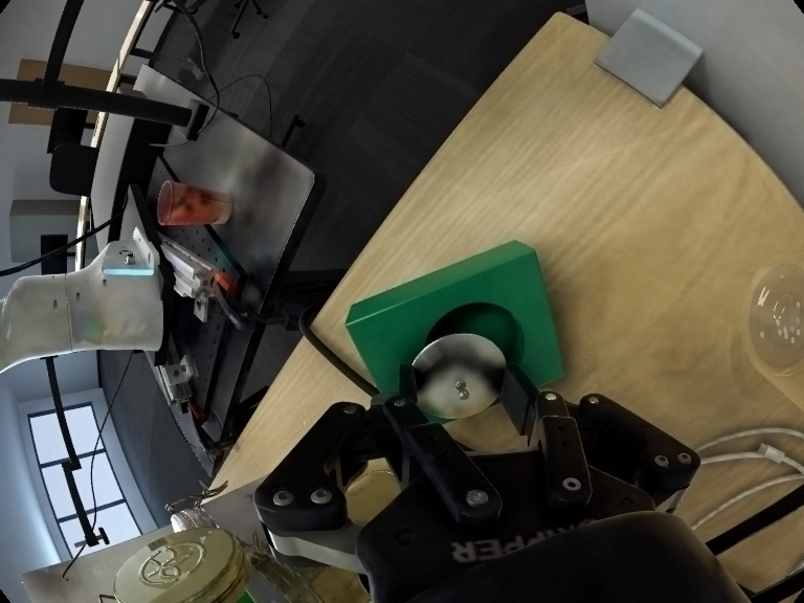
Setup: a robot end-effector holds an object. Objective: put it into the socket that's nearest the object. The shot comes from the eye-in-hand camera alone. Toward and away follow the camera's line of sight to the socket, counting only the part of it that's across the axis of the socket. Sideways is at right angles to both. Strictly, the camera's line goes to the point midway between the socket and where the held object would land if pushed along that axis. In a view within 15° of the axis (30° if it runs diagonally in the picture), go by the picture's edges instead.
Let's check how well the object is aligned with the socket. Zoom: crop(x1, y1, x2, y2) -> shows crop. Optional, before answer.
crop(320, 210, 570, 460)
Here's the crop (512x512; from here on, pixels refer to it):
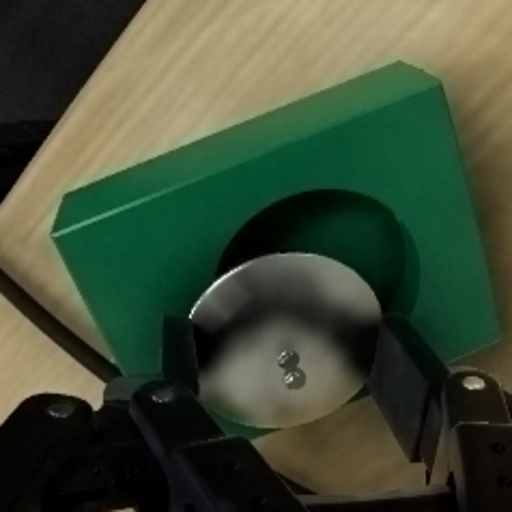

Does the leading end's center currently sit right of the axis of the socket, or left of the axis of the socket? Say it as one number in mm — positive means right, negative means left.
-13.1

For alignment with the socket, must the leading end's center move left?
No

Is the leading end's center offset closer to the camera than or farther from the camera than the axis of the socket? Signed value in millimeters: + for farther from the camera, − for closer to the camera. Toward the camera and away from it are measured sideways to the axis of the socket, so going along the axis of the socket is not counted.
+6.0

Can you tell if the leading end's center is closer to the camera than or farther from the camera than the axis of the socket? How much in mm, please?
Farther, 6.0 mm
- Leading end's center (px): [279, 331]
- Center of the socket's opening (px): [319, 291]
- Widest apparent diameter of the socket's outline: 214 px
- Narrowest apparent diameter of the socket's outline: 184 px
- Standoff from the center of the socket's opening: 0.7 mm
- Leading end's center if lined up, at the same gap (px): [320, 292]
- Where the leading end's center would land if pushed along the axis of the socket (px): [279, 329]
